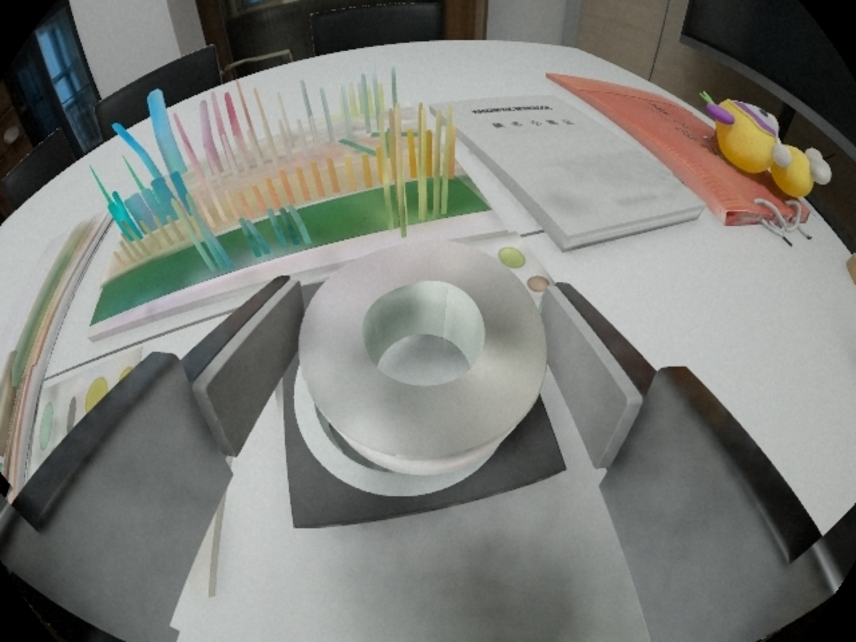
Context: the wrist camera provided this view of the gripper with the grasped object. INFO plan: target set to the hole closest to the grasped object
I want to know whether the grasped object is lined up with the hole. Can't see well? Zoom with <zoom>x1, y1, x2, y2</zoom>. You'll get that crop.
<zoom>160, 180, 600, 620</zoom>
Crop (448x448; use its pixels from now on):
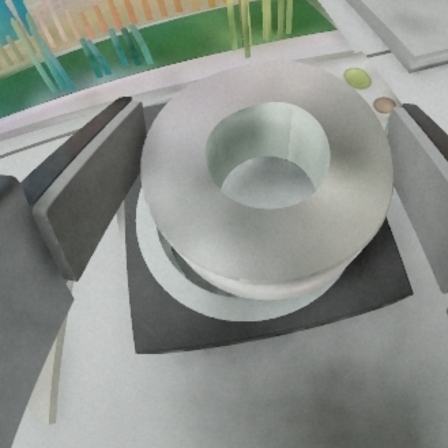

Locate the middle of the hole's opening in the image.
[245, 205]

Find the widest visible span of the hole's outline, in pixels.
183 px

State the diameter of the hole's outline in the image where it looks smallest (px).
167 px

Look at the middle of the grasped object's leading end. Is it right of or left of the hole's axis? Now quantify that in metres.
right, 0.0080 m

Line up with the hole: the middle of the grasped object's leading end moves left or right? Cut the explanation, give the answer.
left

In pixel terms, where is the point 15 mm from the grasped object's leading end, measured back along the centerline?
[268, 176]

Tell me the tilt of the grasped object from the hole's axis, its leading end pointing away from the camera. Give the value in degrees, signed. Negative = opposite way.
1

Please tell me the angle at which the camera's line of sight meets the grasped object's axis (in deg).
24 degrees

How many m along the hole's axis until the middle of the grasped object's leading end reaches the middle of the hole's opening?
0.0118 m

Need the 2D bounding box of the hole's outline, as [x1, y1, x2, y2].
[156, 129, 337, 298]

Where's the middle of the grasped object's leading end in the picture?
[268, 198]

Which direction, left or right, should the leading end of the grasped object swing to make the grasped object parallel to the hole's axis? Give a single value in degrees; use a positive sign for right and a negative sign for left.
1

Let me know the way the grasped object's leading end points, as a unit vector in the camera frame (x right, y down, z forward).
[-0.01, 0.55, 0.84]

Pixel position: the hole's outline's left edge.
[155, 215]

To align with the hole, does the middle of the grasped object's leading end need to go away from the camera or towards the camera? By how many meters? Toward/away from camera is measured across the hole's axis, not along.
away, 0.0037 m

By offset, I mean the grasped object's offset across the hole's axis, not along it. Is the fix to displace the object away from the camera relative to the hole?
Yes

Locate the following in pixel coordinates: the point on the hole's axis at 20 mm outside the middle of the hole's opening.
[240, 179]
